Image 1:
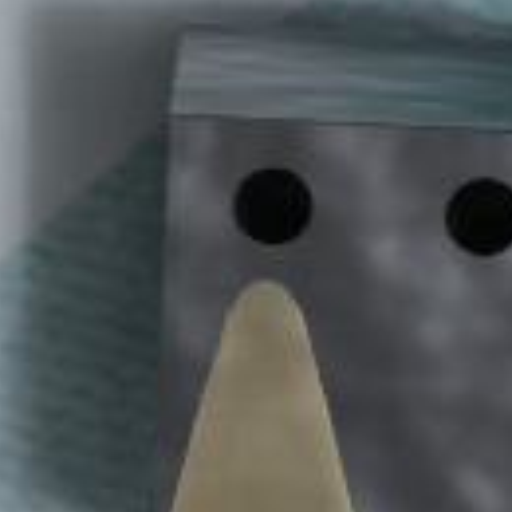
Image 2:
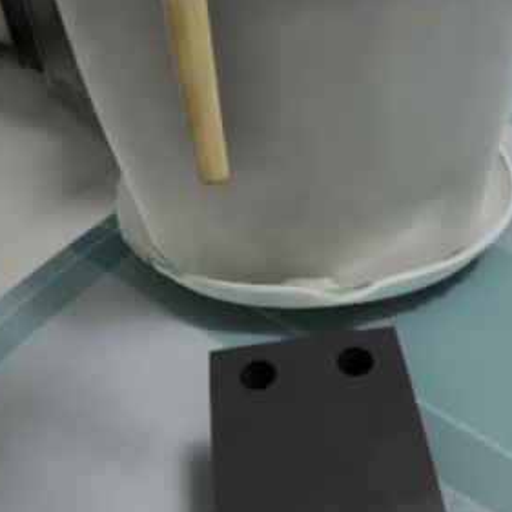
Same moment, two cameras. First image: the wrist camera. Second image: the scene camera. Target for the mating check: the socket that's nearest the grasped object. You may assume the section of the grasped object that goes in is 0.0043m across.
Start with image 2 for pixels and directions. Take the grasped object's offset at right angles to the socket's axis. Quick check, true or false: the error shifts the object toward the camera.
False
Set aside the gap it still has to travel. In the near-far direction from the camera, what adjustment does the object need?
Move it nearer the camera.
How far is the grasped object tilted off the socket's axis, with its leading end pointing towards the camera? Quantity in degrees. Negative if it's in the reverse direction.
+12.4
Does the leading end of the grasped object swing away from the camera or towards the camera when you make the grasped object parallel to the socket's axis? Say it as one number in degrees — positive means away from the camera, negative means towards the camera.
+12.4
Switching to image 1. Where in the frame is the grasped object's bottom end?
(265, 306)
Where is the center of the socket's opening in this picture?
(273, 206)
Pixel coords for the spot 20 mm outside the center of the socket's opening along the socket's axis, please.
(270, 276)
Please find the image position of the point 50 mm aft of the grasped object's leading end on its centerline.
(264, 346)
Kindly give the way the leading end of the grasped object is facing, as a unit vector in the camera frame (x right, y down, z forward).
[0.07, -0.06, 1.00]
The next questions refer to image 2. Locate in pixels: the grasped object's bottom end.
(214, 183)
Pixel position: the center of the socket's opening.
(257, 374)
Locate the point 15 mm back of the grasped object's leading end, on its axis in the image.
(192, 51)
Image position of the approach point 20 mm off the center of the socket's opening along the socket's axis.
(236, 280)
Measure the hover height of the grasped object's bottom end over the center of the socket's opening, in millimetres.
33.6 mm
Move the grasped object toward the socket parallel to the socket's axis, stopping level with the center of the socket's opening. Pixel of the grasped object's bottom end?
(255, 367)
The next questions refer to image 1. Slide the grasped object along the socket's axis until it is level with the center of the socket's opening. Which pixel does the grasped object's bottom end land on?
(270, 185)
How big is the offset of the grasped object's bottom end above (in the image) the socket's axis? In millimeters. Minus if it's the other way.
+1.5
